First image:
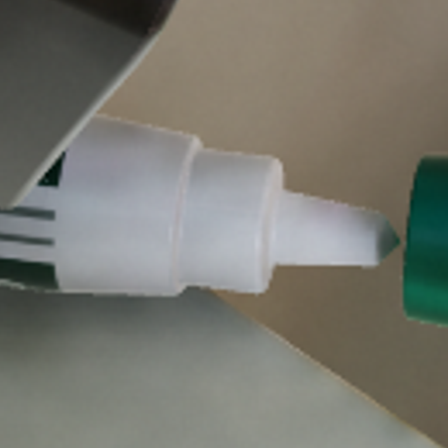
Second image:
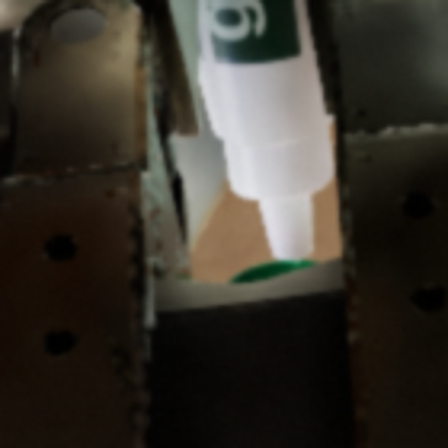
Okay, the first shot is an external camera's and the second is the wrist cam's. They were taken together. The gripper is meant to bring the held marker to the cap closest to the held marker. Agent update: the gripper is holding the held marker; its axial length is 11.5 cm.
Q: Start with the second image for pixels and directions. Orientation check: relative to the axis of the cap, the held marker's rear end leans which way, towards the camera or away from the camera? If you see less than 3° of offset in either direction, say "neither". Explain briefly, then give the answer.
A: Leading end at (294, 265)
30 mm back along its center line: (264, 47)
If it were straight, that would be at (265, 45)
The difference has a component of 1.9 px towards the camera
At about 2.42 px/mm, that's 1.9 / 2.42 = 0.8 mm
Its rear end leans asin(0.8 / 30) = 2° that way, so its leading end points away from the camera
=> neither
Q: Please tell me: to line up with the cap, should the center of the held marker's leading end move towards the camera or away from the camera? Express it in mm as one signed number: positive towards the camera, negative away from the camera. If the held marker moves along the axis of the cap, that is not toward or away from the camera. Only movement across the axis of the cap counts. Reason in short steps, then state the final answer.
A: The second image: leading end at (294, 265), cap at (282, 283)
The first image: leading end at (401, 242), cap at (412, 236)
Let g be the gap along the axis, d the offset away from the second image's camera, and s the offset to the right in the second image
s ≈ 1.9 mm
In the second image it looks 2.1 mm out along the axis: 0.9 g + 0.44 d = 2.1
In the first image it looks 0.6 mm across the axis (down is positive): 0.76 d - 0.65 s = 0.6
Solving: g = 1.2 mm, d = 2.4 mm
=> +2.4
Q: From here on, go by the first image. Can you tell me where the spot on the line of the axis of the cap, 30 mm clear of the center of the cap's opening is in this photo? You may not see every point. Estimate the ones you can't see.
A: (93, 202)
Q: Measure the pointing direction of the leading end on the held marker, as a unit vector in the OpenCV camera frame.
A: [0.97, 0.11, -0.20]
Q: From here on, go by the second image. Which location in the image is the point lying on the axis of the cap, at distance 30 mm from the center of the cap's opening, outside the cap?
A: (251, 62)
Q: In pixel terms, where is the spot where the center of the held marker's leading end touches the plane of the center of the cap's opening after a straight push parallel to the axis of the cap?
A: (295, 273)
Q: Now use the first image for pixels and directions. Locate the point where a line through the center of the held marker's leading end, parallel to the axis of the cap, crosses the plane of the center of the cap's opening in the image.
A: (414, 243)
